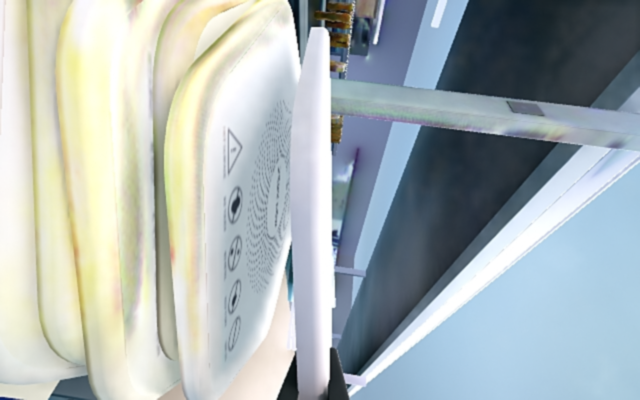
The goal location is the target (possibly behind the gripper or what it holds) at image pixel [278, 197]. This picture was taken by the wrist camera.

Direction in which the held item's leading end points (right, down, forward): [-1.00, 0.01, 0.05]
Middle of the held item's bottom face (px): [317, 229]
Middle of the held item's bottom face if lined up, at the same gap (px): [321, 203]
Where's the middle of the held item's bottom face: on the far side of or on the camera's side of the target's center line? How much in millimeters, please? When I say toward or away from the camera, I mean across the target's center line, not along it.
Unclear from this view: probably between 20.0 mm to the camera's side and 4.0 mm to the camera's side. I'd look again from closer, or from another side.
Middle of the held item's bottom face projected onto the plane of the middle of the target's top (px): [272, 222]
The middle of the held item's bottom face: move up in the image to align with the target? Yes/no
Yes
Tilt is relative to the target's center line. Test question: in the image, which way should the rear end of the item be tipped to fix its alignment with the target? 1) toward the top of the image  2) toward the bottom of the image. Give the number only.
2
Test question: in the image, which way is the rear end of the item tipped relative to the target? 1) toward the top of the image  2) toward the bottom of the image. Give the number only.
1
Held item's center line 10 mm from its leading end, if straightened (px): [330, 231]
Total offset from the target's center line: 21.4 mm
